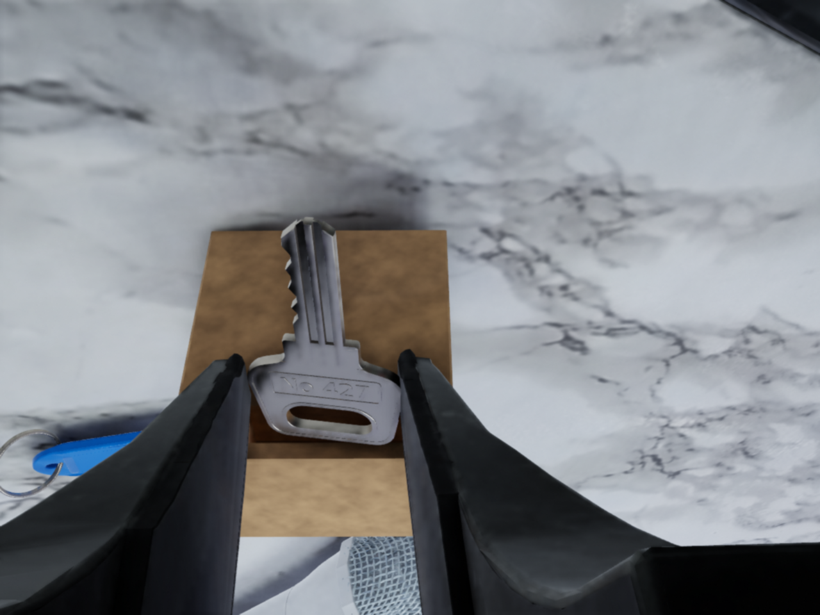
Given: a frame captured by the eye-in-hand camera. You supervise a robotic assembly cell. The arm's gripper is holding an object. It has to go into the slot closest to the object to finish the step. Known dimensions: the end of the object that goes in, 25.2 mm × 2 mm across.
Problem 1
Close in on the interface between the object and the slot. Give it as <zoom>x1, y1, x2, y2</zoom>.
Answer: <zoom>130, 170, 500, 540</zoom>
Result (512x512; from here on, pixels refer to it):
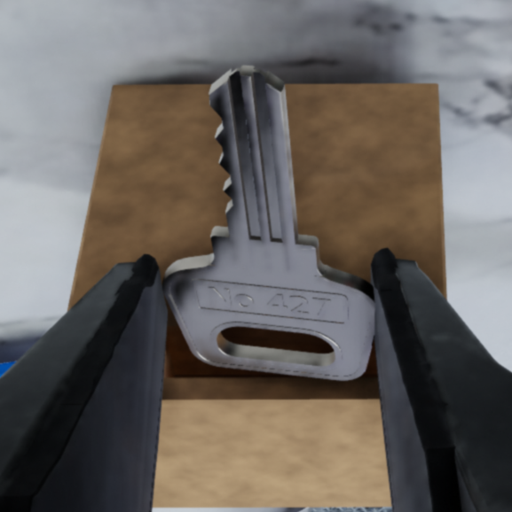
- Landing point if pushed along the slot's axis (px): (281, 376)
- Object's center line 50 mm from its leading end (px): (244, 80)
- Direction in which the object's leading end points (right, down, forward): [0.00, 0.67, 0.75]
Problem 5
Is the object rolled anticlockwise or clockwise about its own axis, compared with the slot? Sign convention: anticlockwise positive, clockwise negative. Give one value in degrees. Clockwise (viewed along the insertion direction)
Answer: -8
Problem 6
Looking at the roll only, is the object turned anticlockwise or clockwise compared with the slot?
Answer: Clockwise
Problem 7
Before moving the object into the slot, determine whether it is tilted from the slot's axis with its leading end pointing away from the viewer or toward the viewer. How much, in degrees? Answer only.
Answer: Toward, 1 degree
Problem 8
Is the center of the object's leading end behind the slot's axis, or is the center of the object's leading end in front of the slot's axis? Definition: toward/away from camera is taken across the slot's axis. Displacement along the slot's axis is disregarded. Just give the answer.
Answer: In front
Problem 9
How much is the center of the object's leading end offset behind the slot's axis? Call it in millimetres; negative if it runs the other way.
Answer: -4.0
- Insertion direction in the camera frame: [0.00, 0.65, 0.76]
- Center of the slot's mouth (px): (275, 350)
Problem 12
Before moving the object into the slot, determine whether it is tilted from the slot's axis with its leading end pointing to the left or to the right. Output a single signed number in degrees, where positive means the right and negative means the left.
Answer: 0
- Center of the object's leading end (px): (280, 368)
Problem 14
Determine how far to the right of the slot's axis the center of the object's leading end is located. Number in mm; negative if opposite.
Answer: +0.4
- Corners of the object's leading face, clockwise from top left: (201, 352), (363, 370), (360, 384), (198, 365)
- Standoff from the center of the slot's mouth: 1.9 mm
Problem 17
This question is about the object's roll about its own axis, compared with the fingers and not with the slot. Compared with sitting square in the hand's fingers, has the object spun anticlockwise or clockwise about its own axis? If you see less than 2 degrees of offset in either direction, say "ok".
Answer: Clockwise
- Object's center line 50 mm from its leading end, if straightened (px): (243, 89)
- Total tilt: 1 degree
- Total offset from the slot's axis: 4.0 mm
